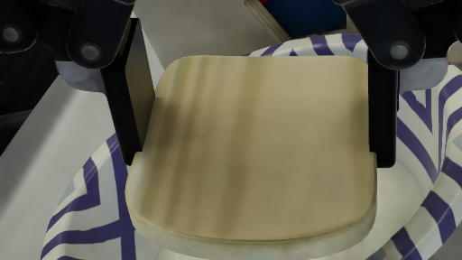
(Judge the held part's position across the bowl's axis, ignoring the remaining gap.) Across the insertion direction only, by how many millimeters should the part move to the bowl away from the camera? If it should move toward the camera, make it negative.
+34.5 mm
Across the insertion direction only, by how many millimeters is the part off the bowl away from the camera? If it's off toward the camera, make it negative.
-34.5 mm
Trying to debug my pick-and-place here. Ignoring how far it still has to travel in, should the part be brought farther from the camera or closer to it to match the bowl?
Farther
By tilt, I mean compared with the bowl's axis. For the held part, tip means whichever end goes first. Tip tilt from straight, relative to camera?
15° away from the camera.
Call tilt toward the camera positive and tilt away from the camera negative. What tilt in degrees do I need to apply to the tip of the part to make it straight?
+15°
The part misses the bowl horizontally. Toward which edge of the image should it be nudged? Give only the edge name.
left
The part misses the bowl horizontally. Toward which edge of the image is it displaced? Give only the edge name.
right
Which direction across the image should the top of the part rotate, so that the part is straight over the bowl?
Left
